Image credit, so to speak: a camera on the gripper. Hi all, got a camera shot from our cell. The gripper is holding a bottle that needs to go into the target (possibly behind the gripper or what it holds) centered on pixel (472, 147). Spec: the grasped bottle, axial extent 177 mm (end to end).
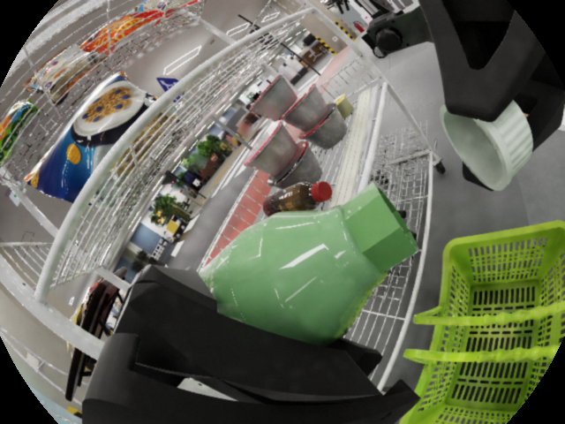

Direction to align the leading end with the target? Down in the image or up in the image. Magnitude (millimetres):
Up, 2 mm
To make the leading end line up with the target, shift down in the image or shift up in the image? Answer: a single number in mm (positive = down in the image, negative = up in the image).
-2
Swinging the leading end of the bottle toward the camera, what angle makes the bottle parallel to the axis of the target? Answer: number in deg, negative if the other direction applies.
-2
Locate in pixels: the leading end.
(398, 216)
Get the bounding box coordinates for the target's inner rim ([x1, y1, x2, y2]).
[443, 109, 503, 184]
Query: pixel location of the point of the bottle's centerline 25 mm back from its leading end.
(337, 257)
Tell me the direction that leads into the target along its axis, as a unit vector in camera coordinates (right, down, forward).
[0.68, -0.57, -0.46]
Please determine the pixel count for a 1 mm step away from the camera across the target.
1.2
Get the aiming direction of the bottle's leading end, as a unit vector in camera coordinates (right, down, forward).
[0.66, -0.58, -0.48]
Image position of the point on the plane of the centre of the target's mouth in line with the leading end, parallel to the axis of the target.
(477, 151)
